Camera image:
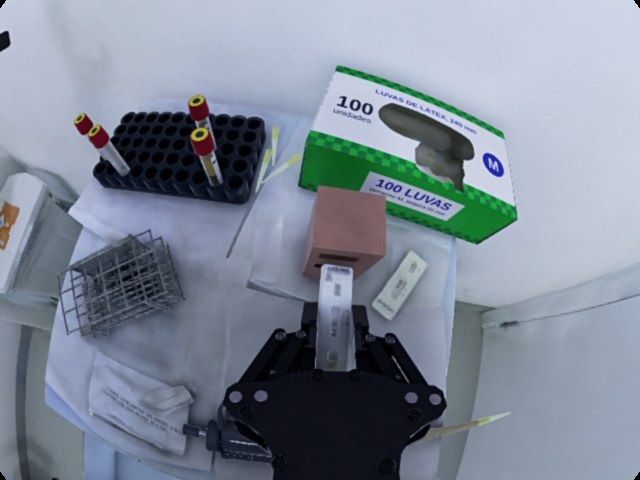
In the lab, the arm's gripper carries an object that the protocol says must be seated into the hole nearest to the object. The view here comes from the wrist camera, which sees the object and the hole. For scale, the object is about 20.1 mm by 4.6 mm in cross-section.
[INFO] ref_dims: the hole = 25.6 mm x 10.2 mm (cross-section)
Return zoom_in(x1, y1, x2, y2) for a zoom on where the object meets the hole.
zoom_in(250, 210, 420, 380)
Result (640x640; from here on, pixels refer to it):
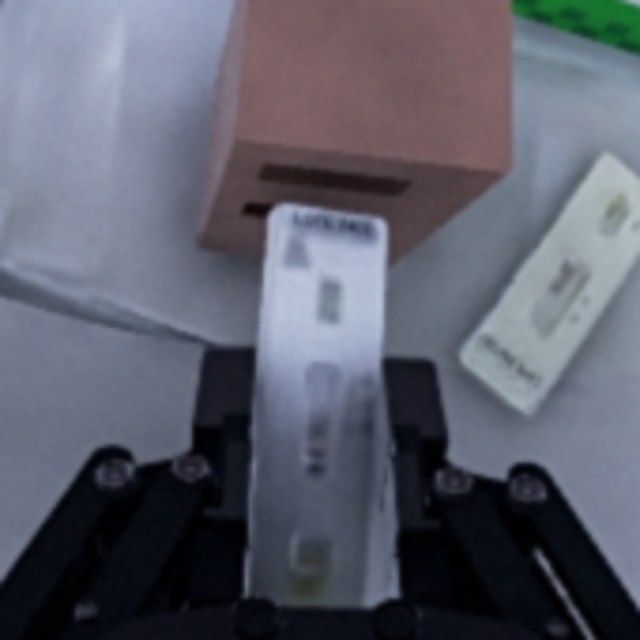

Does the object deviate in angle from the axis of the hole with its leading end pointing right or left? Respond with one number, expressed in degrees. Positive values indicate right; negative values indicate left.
-0.5

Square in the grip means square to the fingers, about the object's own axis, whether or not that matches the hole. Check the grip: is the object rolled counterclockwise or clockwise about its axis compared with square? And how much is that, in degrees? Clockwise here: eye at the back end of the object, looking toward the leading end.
clockwise, 14.9°
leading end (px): [329, 213]
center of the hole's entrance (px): [333, 180]
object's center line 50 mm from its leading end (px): [308, 511]
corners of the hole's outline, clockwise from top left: [264, 162], [414, 180], [398, 196], [256, 179]
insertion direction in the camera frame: [0.09, -0.93, 0.35]
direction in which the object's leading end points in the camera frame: [0.08, -0.92, 0.38]
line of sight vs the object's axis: 72.9°
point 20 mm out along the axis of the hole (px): [325, 295]
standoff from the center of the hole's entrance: 5.8 mm
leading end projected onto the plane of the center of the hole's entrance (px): [331, 180]
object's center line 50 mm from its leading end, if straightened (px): [306, 511]
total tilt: 2.0°
